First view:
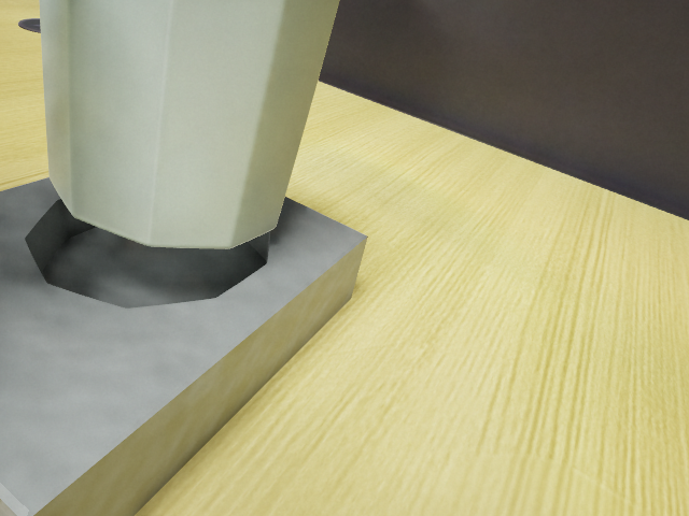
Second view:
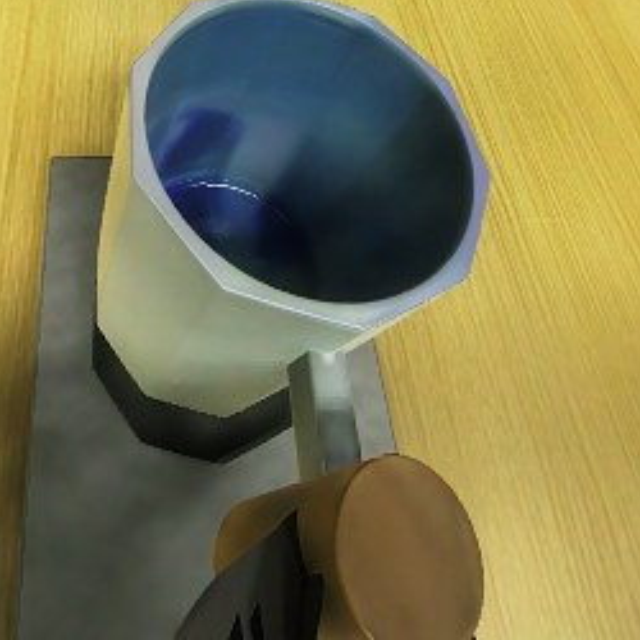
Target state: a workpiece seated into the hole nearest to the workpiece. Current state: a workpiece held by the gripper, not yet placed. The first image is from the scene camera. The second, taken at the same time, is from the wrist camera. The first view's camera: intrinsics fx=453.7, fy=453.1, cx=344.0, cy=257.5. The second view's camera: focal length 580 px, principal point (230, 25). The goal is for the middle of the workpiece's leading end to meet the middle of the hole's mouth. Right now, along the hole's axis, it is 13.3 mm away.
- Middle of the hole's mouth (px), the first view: (160, 231)
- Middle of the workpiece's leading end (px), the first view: (176, 191)
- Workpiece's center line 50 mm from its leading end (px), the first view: (193, 56)
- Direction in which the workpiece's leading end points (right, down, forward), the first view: [-0.30, 0.81, 0.51]
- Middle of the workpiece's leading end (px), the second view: (212, 278)
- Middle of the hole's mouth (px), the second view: (212, 314)
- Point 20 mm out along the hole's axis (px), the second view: (222, 304)
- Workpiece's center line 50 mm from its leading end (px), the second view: (250, 219)
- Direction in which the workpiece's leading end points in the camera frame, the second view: [-0.24, 0.65, 0.72]
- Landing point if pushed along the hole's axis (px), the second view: (205, 285)
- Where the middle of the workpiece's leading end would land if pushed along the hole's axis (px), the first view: (176, 220)
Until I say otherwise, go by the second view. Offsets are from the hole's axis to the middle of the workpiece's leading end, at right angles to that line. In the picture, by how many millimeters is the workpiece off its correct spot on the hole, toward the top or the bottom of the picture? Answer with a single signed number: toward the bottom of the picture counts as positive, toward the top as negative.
-9.4 mm
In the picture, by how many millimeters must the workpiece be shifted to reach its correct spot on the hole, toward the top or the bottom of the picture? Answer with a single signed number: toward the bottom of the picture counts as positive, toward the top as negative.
+9.4 mm
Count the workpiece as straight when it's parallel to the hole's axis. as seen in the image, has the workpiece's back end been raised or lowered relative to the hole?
it's been raised.
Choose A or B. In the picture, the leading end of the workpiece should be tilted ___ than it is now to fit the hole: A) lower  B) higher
B
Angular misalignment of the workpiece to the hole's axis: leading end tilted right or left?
Left
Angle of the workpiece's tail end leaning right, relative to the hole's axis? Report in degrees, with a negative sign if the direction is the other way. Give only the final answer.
3.0
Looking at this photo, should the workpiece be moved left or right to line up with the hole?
It should be moved right.
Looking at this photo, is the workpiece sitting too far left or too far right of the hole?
It's sitting too far left.
